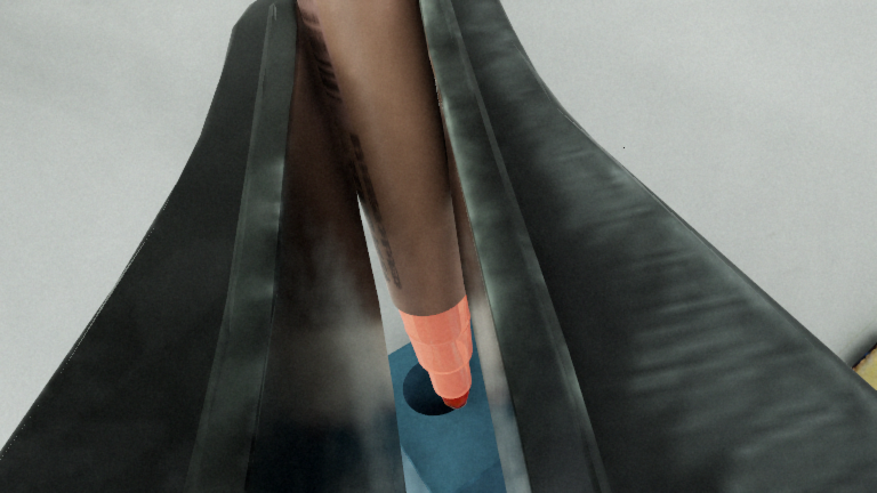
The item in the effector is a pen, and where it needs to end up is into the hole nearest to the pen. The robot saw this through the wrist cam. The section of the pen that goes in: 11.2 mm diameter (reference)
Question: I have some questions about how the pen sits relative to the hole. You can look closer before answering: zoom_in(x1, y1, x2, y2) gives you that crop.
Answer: zoom_in(240, 153, 580, 493)
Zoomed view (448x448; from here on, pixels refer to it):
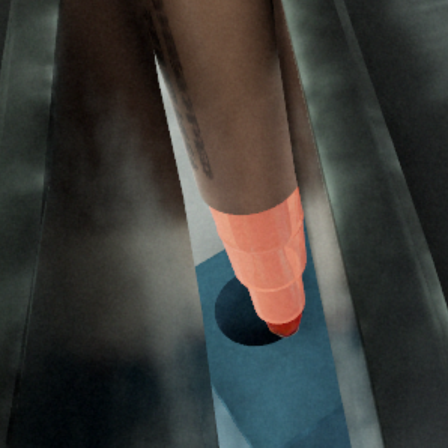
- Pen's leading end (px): [288, 332]
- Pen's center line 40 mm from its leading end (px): [226, 74]
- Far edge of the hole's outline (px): [249, 269]
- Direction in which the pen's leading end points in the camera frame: [0.16, 0.75, 0.64]
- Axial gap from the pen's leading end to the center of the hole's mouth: 3 mm
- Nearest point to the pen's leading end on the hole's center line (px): [255, 292]
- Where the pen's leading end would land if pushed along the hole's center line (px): [291, 345]
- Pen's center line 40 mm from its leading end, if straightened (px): [228, 97]
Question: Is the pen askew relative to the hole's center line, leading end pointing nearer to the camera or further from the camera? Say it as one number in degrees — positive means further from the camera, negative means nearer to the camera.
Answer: -5
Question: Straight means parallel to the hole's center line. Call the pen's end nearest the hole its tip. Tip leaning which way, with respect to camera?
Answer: Toward the camera.
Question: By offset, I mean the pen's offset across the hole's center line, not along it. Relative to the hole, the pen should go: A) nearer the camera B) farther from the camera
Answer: B
